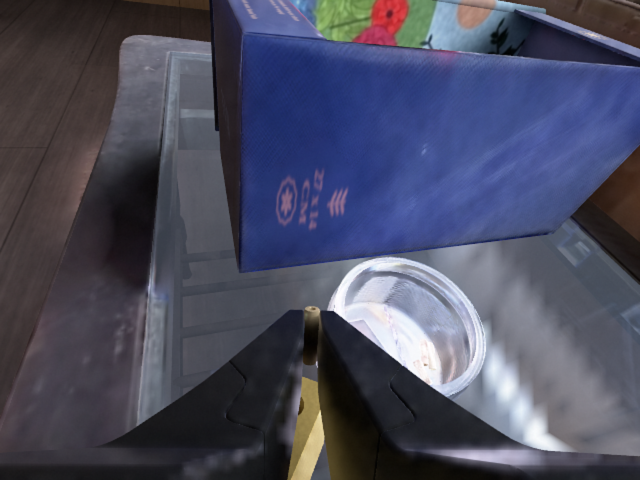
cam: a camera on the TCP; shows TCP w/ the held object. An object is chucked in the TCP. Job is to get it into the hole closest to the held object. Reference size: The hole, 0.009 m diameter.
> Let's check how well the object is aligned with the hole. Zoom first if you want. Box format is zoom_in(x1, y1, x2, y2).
zoom_in(220, 280, 390, 450)
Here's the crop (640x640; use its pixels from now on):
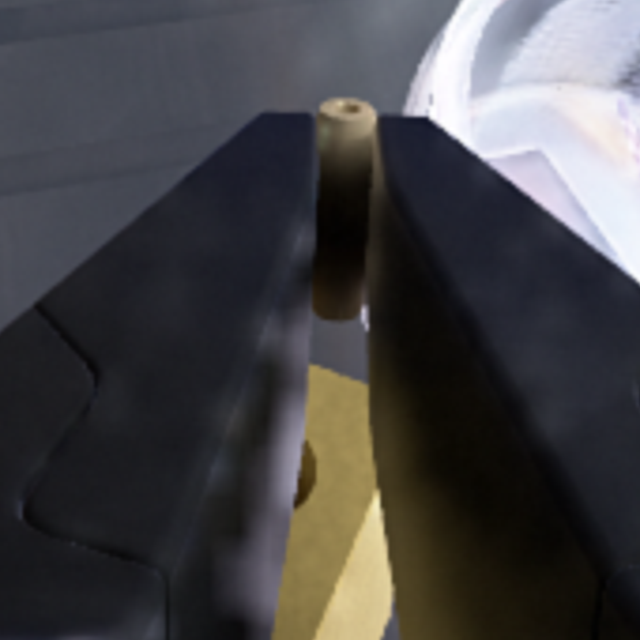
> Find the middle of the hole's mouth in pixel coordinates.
[259, 469]
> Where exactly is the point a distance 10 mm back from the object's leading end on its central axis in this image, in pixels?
[343, 181]
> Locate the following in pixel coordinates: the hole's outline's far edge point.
[264, 419]
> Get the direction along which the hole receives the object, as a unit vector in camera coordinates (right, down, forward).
[-0.07, 0.90, 0.44]
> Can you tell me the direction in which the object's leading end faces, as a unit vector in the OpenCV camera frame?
[-0.05, 0.98, 0.18]
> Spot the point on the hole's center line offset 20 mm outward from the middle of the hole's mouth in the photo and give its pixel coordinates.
[268, 281]
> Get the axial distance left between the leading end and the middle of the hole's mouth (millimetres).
17.2 mm
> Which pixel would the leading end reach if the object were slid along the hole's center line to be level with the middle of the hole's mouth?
[324, 467]
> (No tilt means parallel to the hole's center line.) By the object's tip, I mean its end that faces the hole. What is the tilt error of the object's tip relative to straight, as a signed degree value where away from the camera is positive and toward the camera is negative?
-16°
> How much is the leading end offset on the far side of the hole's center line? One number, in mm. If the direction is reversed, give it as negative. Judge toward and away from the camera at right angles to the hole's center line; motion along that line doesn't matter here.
0.4
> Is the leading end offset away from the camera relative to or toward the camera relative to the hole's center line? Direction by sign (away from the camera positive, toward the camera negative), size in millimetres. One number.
0.4
